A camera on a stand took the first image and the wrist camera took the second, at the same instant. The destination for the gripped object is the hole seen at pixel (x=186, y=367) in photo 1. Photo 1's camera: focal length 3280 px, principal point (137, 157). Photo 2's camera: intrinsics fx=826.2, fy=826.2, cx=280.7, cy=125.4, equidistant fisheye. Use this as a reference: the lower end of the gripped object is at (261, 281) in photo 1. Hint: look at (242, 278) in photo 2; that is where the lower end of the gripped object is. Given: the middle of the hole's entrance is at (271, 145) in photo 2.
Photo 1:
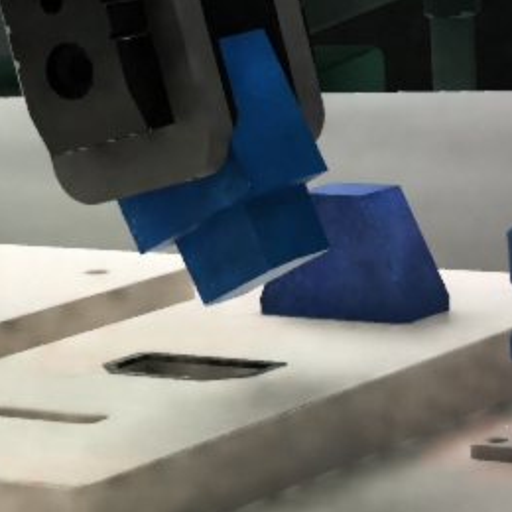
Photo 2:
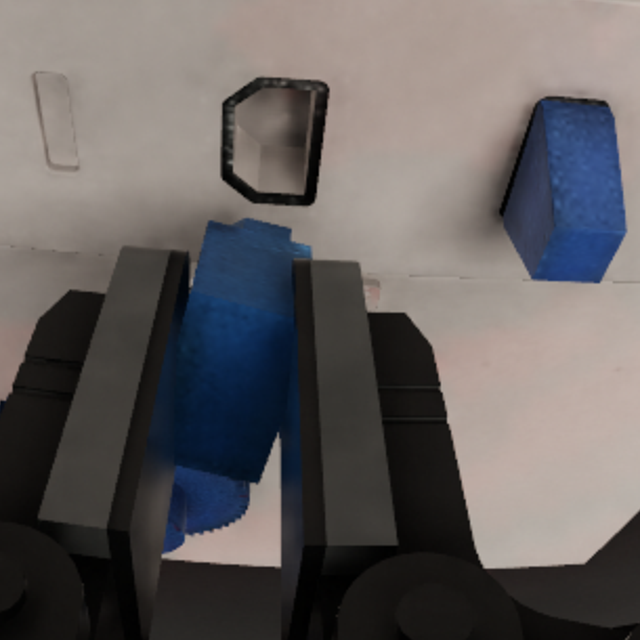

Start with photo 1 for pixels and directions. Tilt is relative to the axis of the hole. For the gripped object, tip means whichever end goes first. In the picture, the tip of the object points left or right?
right

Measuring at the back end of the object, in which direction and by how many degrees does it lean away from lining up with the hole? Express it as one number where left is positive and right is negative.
+20.4°

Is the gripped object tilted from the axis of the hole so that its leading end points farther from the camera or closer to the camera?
Closer

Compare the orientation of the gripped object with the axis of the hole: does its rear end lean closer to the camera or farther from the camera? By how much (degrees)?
Farther, 14.7°

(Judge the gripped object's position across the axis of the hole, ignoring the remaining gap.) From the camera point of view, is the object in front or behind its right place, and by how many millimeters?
In front, 9.4 mm

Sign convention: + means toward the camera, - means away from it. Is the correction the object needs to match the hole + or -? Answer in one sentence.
The correction is -.

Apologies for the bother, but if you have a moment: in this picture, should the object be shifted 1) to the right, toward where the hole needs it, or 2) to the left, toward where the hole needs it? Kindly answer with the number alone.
2
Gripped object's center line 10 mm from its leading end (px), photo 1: (227, 200)
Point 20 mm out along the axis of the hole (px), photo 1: (177, 198)
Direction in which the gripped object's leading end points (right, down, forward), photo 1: [0.39, 0.91, -0.13]
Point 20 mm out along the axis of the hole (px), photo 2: (263, 268)
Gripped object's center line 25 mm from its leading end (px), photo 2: (230, 388)
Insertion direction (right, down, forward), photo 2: [0.04, -0.65, 0.76]
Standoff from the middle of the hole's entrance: 11.4 mm
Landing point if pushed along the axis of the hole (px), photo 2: (247, 213)
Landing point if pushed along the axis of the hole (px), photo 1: (266, 378)

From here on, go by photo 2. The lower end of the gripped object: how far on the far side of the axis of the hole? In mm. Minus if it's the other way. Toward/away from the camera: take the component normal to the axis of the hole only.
13.0

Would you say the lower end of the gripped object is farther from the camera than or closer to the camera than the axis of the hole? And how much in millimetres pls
Farther, 13.0 mm
